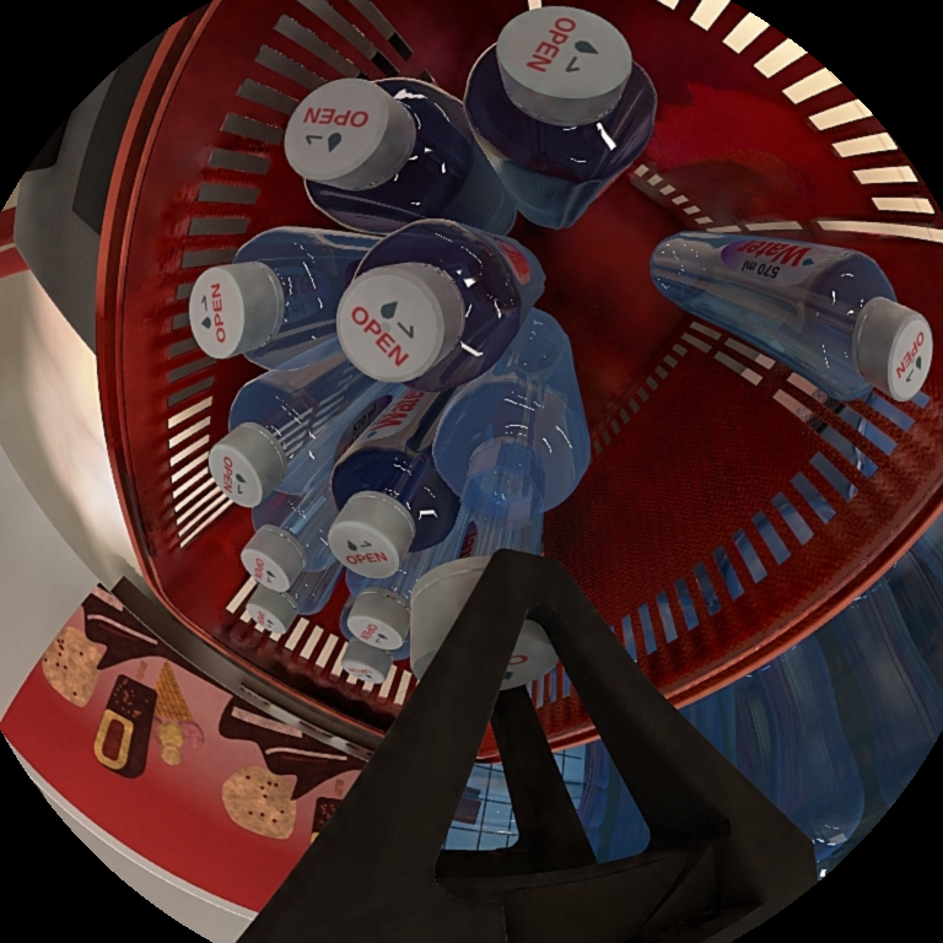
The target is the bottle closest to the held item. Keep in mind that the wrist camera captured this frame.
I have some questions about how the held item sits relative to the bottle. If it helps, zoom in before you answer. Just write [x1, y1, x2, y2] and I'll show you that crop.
[330, 390, 650, 710]
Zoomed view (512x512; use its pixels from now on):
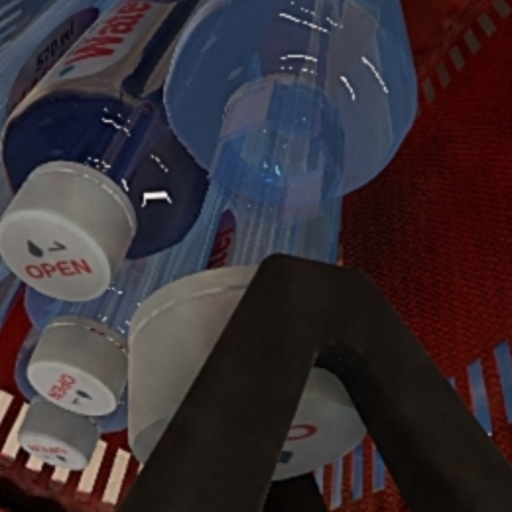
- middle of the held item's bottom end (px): x=238, y=330
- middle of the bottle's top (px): x=273, y=177
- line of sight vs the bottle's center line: 38°
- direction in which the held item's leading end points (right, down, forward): [-0.07, -0.61, 0.79]
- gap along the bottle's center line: 37 mm
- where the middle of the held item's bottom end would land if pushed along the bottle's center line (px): x=270, y=179
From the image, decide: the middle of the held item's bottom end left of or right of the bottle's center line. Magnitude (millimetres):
0 mm
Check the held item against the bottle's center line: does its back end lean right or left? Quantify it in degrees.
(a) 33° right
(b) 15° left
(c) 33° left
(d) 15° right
d
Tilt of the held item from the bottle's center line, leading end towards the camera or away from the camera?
towards
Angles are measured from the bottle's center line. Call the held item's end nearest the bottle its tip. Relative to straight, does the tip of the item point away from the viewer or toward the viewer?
toward
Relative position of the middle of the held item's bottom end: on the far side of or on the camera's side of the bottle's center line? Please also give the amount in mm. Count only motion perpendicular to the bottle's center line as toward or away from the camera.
far side, 1 mm
